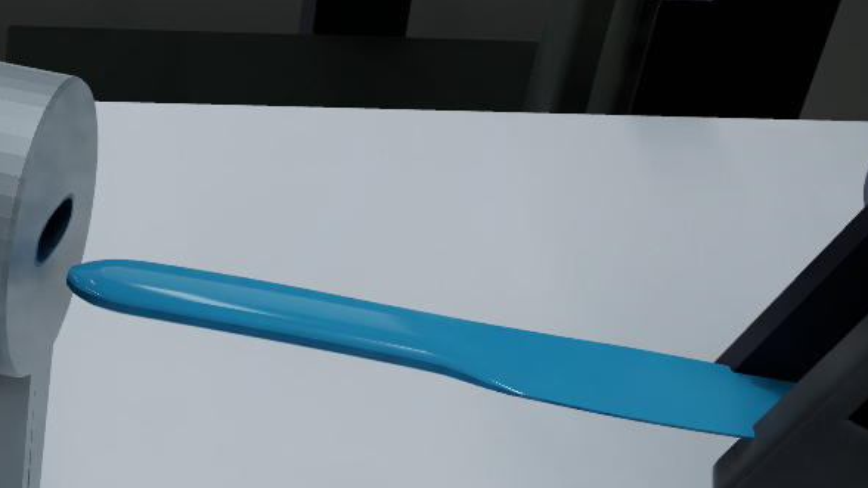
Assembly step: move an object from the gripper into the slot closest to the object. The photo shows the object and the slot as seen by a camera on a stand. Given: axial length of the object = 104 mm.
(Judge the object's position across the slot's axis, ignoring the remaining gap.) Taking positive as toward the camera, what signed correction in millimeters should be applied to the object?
+1.4 mm

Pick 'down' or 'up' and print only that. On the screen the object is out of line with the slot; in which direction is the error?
down
